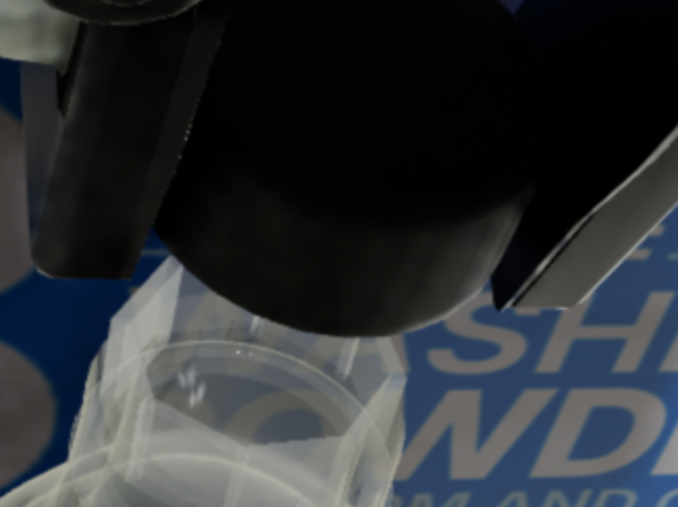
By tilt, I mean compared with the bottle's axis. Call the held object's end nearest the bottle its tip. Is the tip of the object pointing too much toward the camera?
No
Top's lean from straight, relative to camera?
6° toward the camera.
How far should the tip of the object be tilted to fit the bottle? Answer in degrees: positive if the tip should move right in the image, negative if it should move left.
+4°
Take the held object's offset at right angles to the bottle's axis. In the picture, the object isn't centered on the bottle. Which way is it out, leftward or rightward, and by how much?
Rightward, 1.4 mm
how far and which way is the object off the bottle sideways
1.4 mm right
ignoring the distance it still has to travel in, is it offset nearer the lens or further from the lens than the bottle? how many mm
further from the lens, 3.5 mm
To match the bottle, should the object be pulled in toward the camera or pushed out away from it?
Pulled in
